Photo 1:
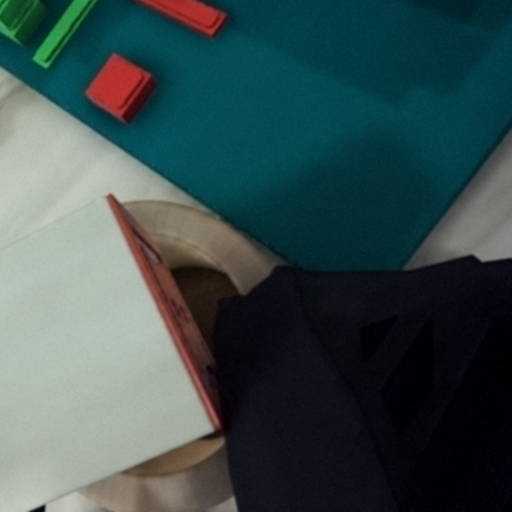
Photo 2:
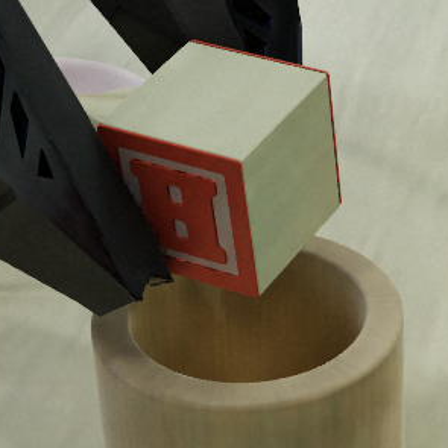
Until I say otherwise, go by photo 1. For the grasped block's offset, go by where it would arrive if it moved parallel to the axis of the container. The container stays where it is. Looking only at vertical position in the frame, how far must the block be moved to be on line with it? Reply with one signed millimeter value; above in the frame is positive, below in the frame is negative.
+2 mm
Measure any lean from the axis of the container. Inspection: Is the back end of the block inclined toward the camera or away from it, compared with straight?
The back end is inclined 5° toward the camera.
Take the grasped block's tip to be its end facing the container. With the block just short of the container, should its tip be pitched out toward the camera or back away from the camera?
Out toward the camera
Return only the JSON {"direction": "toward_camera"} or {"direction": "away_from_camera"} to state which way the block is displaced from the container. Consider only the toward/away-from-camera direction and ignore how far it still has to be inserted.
{"direction": "toward_camera"}
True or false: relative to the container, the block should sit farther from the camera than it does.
True
